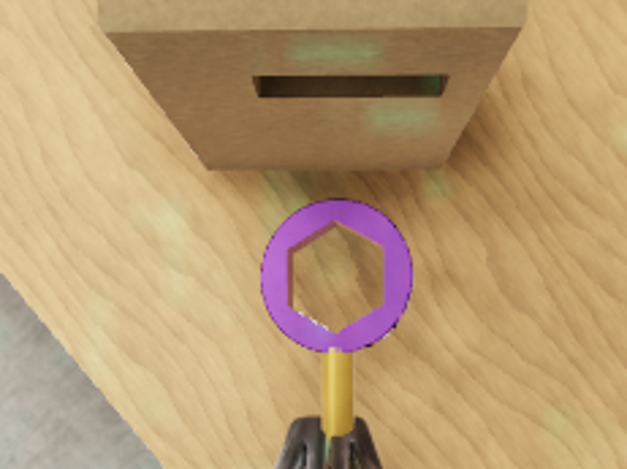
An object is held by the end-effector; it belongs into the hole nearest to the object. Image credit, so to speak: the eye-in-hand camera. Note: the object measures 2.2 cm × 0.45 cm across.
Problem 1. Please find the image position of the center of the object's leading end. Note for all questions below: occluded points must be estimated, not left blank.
(337, 201)
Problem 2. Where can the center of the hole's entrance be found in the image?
(349, 86)
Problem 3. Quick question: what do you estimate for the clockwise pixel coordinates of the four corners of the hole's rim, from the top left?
(250, 76), (451, 74), (441, 96), (258, 98)
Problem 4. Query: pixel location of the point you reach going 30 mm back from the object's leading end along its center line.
(337, 408)
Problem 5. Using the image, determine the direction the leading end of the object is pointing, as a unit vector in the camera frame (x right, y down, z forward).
[0.00, -1.00, -0.06]
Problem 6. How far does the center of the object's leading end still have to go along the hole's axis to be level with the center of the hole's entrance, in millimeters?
12.6 mm
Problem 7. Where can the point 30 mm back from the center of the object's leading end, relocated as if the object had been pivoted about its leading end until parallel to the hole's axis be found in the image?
(335, 408)
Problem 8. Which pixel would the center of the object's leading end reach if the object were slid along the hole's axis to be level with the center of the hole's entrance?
(337, 112)
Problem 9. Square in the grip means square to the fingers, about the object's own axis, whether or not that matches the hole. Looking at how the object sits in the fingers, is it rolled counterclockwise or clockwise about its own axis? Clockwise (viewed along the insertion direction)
counterclockwise
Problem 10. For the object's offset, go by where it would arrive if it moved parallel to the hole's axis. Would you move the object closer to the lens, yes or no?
Yes
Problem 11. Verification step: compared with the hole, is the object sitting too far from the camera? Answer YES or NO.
YES
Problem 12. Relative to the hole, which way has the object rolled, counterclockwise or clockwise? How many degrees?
counterclockwise, 8 degrees
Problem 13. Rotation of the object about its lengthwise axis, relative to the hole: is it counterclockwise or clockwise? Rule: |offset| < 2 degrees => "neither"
counterclockwise
